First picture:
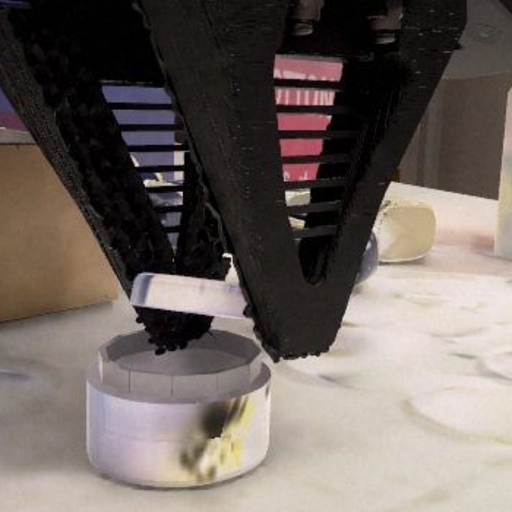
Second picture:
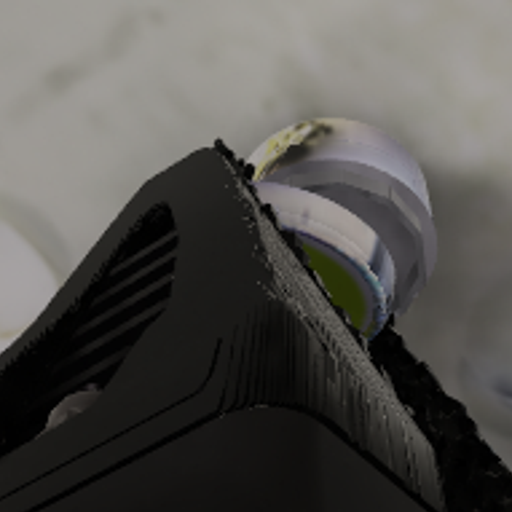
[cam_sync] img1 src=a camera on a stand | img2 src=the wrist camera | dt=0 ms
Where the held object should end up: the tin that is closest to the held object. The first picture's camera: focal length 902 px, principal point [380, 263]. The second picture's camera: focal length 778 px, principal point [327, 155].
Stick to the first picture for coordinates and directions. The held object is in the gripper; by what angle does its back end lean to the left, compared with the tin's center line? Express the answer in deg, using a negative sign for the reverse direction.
-7.0
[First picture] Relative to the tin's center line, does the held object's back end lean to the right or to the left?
right
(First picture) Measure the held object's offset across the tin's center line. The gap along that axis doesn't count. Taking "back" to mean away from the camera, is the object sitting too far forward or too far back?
too far forward
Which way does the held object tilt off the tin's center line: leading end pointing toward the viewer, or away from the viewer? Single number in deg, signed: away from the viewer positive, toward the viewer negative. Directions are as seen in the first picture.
-15.9
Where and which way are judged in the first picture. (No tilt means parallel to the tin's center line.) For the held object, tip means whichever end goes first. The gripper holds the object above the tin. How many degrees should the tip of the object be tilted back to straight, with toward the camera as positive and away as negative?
-15.9°
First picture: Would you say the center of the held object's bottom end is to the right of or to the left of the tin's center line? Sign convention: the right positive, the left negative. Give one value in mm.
+10
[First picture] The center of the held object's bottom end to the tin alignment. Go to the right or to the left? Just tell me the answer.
left
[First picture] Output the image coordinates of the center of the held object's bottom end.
[229, 317]
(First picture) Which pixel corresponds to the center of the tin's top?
[180, 349]
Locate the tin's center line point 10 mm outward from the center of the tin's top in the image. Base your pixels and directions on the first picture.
[181, 305]
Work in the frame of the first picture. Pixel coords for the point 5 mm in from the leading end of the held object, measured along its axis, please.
[232, 295]
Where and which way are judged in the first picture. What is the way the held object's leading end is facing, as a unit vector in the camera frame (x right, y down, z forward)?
[-0.13, 0.99, -0.08]
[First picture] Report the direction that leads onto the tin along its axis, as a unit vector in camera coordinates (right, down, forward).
[-0.06, 0.98, 0.21]
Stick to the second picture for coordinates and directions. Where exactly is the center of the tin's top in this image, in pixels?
[330, 266]
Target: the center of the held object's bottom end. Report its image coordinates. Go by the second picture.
[270, 264]
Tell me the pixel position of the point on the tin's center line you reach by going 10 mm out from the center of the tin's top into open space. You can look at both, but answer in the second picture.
[330, 300]
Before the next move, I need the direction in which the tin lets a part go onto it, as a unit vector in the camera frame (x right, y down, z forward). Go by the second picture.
[0.01, -0.46, 0.89]
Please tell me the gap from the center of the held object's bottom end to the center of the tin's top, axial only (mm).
9 mm
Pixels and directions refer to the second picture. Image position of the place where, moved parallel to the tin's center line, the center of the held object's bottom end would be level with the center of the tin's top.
[274, 235]
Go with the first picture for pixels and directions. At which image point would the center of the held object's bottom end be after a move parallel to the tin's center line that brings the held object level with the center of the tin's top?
[228, 358]
